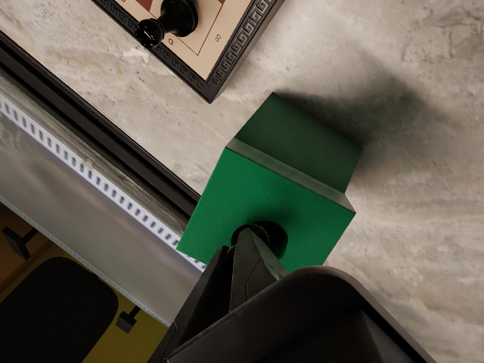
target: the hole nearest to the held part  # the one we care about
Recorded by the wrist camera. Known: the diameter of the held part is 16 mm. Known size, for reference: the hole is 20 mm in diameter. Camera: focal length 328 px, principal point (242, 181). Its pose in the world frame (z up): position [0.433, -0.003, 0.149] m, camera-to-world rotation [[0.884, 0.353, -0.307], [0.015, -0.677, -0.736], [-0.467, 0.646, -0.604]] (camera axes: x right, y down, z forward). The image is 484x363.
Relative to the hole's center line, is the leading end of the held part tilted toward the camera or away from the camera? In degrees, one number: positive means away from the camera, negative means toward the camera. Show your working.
Leading end at (252, 240)
10 mm back along its center line: (246, 247)
If it were straight, that would be at (250, 251)
The difference has a component of 3.2 px toward the camera
At about 2.34 px/mm, that's 3.2 / 2.34 = 1.4 mm
Its rear end leans asin(1.4 / 10) = 8° that way, so its leading end points away from the camera
So: 8
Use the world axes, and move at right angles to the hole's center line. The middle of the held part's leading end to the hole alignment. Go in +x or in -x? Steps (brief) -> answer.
Move right ≈ 5.2 mm, along [0.94, -0.02, -0.33]
Move away from the camera ≈ 1.1 mm, along [0.16, -0.85, 0.50]
x: 5.2 × 0.94 + 1.1 × 0.16 = 5.1 mm
So: +x
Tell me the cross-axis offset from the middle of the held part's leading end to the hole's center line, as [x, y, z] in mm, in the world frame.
[5.0, -1.0, -1.2]
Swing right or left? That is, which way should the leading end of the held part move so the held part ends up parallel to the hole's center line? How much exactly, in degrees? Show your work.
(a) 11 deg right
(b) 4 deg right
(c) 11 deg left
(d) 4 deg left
Leading end at (252, 240)
10 mm back along its center line: (246, 247)
If it were straight, that would be at (250, 251)
The difference has a component of 5.0 px left
At about 2.59 px/mm, that's 5.0 / 2.59 = 1.9 mm
Its rear end leans asin(1.9 / 10) = 11° that way, so its leading end points right
So: c
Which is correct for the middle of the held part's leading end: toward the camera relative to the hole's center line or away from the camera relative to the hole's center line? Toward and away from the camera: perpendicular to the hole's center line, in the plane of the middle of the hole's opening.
toward
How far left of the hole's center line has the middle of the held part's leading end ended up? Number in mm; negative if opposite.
5.2
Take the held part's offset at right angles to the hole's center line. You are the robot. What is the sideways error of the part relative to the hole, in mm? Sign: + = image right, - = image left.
-5.2 mm
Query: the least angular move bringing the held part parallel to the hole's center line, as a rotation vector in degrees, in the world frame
[6, 9, -8]
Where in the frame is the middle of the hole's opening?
(264, 242)
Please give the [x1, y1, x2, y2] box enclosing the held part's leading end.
[235, 222, 270, 258]
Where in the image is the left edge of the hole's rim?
(241, 239)
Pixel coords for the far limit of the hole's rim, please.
(261, 263)
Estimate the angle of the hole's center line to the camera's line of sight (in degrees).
26 deg
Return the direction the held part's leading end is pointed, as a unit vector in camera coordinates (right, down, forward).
[0.28, -0.11, 0.95]
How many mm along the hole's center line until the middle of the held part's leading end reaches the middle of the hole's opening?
1.9 mm
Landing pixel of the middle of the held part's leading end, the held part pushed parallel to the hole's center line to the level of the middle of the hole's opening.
(252, 238)
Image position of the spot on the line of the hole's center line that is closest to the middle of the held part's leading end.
(264, 244)
